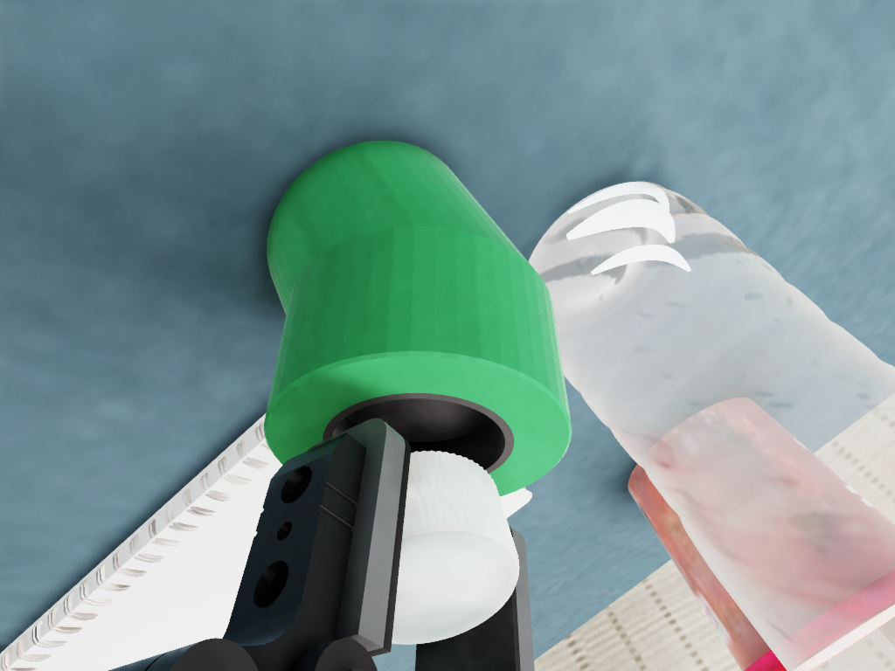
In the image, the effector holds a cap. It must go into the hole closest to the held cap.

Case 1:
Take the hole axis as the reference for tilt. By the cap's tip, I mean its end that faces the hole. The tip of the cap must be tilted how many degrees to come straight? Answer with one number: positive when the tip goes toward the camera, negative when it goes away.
+17°

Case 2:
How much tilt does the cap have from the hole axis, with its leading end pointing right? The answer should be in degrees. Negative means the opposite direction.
-10

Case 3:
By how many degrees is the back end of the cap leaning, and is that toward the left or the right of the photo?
10°, toward the right.

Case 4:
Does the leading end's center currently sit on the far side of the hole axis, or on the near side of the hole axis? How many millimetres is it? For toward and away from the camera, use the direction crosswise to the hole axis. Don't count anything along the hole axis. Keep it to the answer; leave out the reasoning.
far side, 3.5 mm

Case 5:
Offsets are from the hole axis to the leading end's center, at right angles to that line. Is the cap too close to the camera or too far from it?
Too far
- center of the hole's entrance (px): (418, 446)
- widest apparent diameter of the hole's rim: 173 px
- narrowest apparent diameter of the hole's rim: 86 px
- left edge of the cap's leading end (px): (329, 522)
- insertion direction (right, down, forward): [-0.01, -0.78, 0.63]
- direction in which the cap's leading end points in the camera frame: [-0.19, -0.55, 0.81]
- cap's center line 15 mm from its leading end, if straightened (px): (413, 592)
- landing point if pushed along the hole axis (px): (416, 454)
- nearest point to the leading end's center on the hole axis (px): (417, 504)
